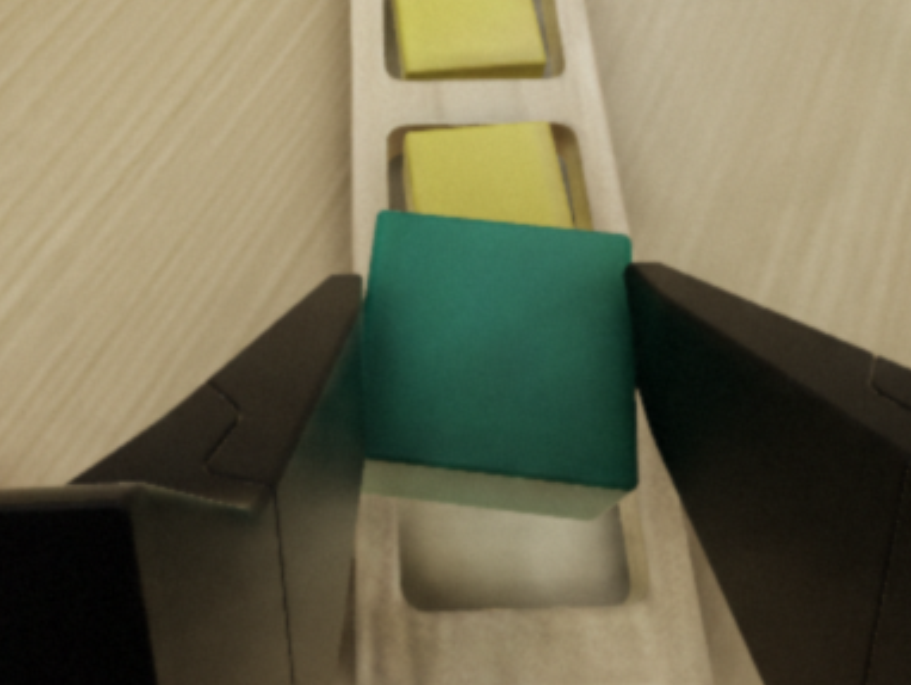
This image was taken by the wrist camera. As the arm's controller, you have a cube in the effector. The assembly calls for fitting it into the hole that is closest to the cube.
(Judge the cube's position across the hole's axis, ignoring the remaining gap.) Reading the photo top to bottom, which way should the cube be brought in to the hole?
Toward the bottom
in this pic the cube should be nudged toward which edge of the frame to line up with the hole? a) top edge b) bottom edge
b
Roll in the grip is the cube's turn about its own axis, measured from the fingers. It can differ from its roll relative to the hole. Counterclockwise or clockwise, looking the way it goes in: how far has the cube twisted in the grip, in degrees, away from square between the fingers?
clockwise, 8.9 degrees
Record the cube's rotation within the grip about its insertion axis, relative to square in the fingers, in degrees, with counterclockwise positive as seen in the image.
-8.9°
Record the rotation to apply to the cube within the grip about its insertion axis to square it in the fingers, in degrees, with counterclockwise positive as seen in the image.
+8.9°
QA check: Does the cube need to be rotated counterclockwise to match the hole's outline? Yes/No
Yes
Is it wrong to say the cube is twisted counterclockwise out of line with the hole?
Yes
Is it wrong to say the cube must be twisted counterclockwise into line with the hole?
No
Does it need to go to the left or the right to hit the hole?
right
